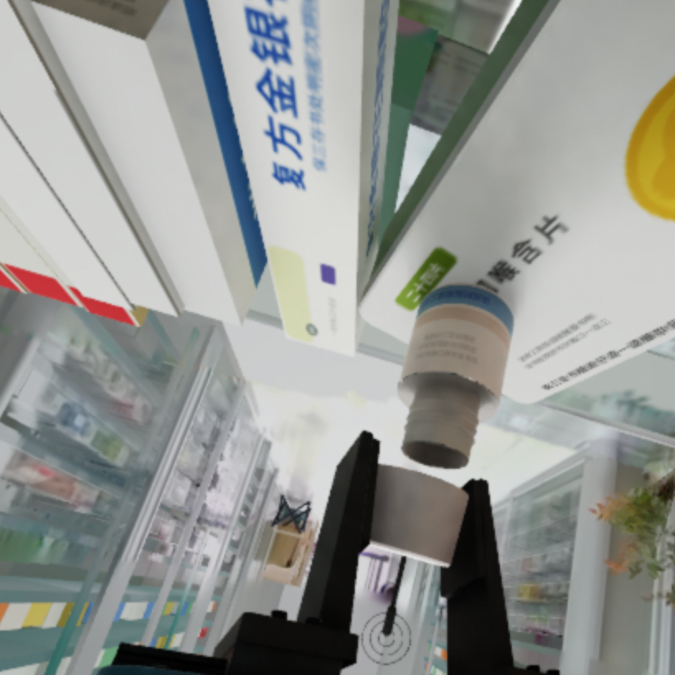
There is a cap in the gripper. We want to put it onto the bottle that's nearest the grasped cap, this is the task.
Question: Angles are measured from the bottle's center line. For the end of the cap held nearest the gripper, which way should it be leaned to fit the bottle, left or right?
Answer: right
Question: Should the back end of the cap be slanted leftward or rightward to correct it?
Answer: It should be slanted rightward.
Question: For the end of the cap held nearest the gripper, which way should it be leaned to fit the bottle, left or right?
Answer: right
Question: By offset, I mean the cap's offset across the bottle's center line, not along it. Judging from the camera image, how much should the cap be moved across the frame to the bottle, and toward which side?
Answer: 4.7 mm toward the right
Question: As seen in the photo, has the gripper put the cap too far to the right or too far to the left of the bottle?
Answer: It has put it too far to the left.
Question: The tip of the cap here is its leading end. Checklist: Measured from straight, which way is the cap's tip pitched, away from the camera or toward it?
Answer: The tip is pitched 7° toward the camera.
